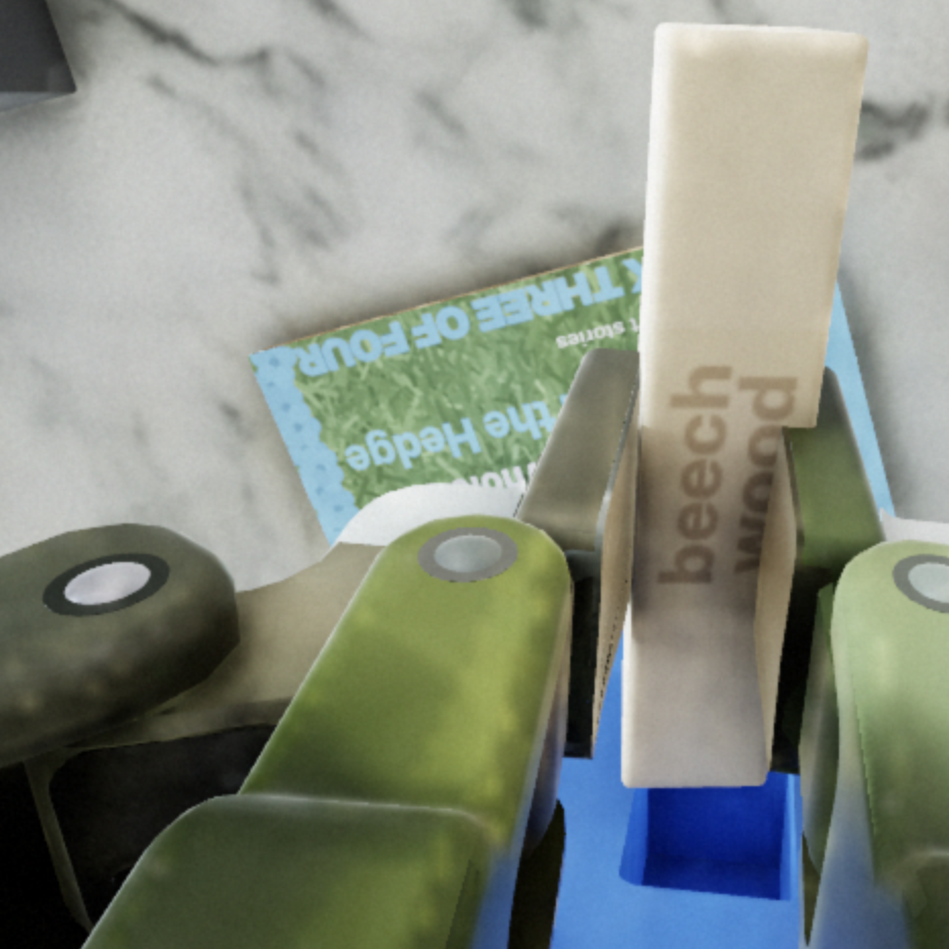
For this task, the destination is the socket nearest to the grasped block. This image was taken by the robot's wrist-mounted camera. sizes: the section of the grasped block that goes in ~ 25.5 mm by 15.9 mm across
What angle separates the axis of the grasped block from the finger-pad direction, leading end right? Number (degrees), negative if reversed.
2.2
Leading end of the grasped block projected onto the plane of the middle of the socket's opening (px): [684, 791]
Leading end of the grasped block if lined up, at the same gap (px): [718, 707]
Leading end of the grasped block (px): [687, 705]

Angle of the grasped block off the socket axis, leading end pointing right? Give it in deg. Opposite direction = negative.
-0.7

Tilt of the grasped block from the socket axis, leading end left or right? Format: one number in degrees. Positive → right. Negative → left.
-0.7

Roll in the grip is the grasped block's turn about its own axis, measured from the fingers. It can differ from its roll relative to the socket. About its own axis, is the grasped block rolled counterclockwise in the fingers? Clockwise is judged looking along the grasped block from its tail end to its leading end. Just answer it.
Yes
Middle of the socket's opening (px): [714, 793]
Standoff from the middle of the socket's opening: 12 mm

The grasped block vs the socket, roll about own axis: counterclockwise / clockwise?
Counterclockwise

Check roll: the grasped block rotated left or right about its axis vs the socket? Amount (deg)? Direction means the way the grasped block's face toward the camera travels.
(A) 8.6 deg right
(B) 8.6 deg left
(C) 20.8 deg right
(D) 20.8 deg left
A
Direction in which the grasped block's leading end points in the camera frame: [-0.03, 0.92, 0.38]
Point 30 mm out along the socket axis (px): [725, 574]
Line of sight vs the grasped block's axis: 48.0 deg

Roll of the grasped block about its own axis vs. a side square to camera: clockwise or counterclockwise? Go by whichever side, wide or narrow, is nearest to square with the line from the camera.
Counterclockwise
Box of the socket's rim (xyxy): [616, 709, 797, 903]
